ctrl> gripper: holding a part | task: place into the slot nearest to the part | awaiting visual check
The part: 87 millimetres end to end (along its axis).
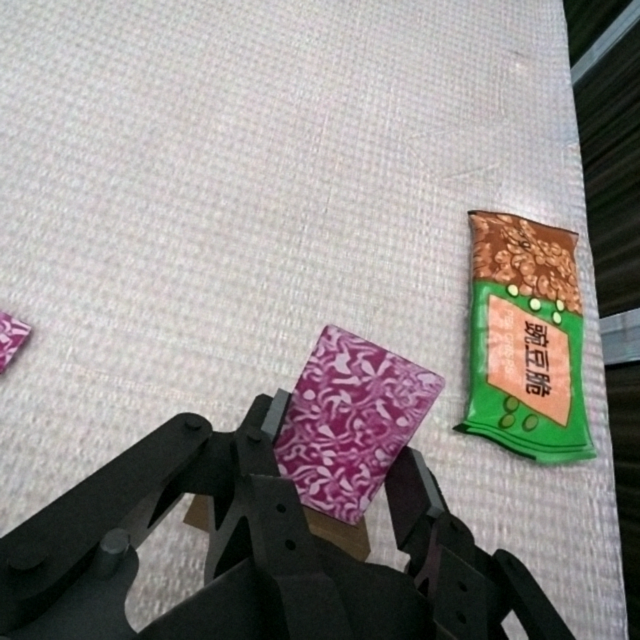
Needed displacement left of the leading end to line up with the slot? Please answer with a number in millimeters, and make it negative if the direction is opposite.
4.3
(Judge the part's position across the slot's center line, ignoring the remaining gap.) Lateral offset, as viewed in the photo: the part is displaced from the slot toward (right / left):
Right
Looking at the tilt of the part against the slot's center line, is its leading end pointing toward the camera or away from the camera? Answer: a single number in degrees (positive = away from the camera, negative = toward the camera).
5.1
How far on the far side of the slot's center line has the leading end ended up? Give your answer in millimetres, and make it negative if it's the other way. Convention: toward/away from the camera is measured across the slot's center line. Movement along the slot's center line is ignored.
-2.7
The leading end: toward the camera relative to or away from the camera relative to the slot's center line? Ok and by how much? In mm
toward, 2.7 mm
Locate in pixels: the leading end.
(302, 504)
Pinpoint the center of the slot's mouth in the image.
(294, 500)
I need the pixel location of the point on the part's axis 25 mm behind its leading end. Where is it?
(324, 464)
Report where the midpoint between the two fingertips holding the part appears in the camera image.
(339, 439)
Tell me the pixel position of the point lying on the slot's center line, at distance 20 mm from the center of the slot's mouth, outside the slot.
(311, 467)
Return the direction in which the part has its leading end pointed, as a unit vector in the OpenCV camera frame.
[-0.43, 0.87, 0.24]
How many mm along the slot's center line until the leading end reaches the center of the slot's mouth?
2.5 mm
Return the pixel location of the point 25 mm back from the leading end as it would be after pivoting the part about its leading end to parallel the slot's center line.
(325, 461)
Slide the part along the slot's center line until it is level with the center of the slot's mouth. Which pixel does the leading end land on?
(300, 508)
